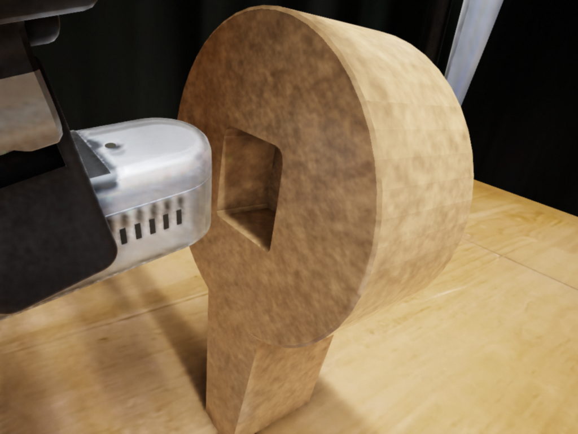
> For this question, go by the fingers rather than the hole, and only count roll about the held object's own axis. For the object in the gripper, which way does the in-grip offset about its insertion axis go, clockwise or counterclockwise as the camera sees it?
clockwise
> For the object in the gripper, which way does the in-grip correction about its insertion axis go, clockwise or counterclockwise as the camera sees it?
counterclockwise
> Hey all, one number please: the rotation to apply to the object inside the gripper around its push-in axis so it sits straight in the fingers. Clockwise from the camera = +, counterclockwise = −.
-10°
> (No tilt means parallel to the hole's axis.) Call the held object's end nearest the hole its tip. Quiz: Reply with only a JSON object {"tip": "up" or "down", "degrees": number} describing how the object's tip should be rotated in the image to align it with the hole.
{"tip": "down", "degrees": 10}
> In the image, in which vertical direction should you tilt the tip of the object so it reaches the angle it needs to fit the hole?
Down
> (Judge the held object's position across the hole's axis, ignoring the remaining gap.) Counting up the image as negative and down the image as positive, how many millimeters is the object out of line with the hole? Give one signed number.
-4.9 mm
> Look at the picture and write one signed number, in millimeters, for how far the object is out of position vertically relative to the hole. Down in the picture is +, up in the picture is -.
-4.9 mm
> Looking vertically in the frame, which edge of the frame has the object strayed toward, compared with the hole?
The top edge
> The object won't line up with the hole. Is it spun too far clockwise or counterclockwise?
It's spun 10° too far clockwise.
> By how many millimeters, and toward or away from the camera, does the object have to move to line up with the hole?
2.1 mm away from the camera.
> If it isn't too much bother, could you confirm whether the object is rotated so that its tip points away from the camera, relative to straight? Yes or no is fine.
No
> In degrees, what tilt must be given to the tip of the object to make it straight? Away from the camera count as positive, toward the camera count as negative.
+2°
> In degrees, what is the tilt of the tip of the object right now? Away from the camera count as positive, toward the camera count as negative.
-2°
